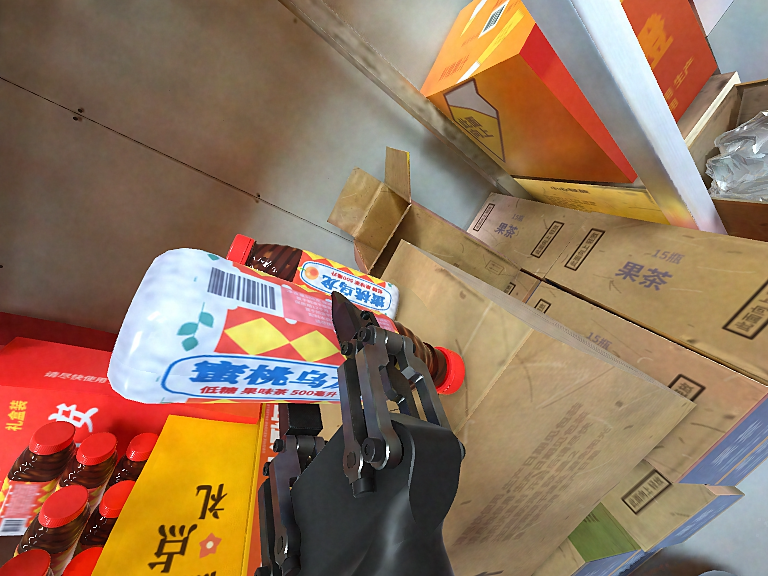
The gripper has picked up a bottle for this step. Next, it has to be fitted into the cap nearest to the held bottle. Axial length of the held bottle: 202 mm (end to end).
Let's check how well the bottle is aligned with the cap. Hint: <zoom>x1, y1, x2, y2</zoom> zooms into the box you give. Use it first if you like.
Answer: <zoom>300, 240, 490, 430</zoom>
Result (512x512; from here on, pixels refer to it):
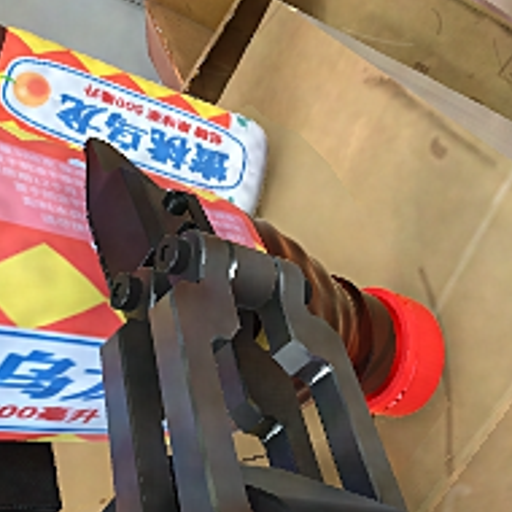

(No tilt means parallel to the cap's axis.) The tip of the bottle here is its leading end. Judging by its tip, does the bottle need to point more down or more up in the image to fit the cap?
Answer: down

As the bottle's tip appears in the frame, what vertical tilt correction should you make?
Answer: Tip tilted down

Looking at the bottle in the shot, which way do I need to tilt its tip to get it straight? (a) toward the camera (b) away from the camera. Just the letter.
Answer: a

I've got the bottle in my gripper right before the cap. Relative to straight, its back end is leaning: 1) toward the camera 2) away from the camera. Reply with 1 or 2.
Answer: 1

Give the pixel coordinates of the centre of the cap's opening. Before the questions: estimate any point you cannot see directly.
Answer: (364, 346)

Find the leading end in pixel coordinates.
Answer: (353, 343)

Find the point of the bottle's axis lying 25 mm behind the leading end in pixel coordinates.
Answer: (301, 333)

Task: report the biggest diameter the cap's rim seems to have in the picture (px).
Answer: 108

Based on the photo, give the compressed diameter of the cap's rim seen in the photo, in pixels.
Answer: 72

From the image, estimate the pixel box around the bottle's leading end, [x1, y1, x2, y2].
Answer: [314, 290, 396, 398]

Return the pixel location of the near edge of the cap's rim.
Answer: (402, 356)

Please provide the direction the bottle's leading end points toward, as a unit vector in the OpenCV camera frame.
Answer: [0.74, 0.29, 0.60]

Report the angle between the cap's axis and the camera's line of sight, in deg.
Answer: 48

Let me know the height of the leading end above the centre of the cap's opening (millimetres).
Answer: 5

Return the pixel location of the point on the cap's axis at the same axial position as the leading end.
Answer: (352, 343)
